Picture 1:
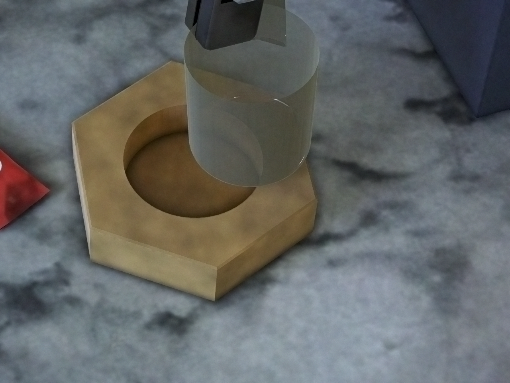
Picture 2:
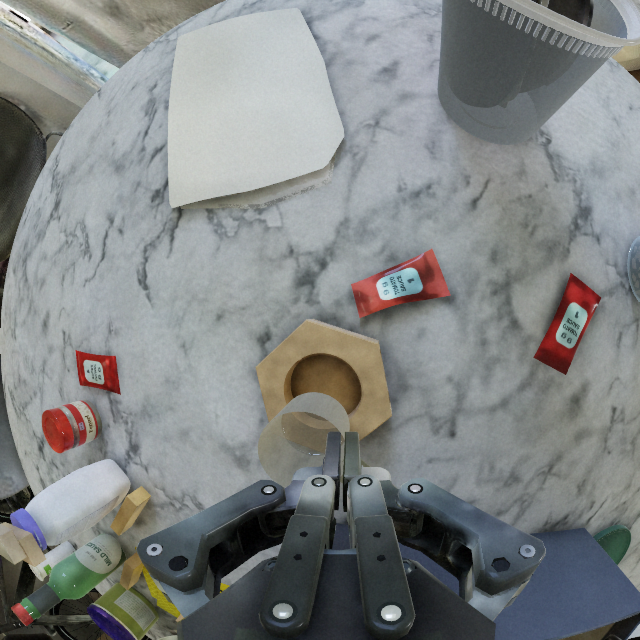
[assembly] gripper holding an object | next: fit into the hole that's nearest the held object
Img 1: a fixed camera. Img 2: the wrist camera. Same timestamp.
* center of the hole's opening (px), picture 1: (193, 159)
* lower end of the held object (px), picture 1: (249, 141)
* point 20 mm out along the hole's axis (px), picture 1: (195, 125)
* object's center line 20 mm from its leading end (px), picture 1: (250, 105)
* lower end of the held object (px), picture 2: (315, 424)
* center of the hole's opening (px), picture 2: (321, 392)
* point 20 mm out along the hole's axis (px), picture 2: (315, 400)
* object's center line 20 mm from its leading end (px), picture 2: (310, 435)
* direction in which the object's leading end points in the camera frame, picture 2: [0.13, 0.00, 0.99]
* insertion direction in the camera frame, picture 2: [0.19, -0.03, 0.98]
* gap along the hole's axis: 2.8 mm
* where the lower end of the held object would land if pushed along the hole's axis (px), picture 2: (316, 422)
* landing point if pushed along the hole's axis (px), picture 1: (249, 146)
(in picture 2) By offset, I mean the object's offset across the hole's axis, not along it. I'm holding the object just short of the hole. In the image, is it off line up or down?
down
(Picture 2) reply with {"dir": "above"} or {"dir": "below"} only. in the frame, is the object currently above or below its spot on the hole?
{"dir": "below"}
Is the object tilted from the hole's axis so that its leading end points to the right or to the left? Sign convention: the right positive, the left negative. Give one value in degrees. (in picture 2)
-4
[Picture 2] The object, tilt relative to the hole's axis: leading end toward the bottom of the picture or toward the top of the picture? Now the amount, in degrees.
1 degree down
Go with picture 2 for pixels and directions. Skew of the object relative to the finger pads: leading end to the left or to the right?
right
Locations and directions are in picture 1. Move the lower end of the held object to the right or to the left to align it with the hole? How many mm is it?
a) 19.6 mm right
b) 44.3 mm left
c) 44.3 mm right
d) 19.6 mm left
d
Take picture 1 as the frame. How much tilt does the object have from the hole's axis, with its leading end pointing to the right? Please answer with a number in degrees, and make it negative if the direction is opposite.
+3
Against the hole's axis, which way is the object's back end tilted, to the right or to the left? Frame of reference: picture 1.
left
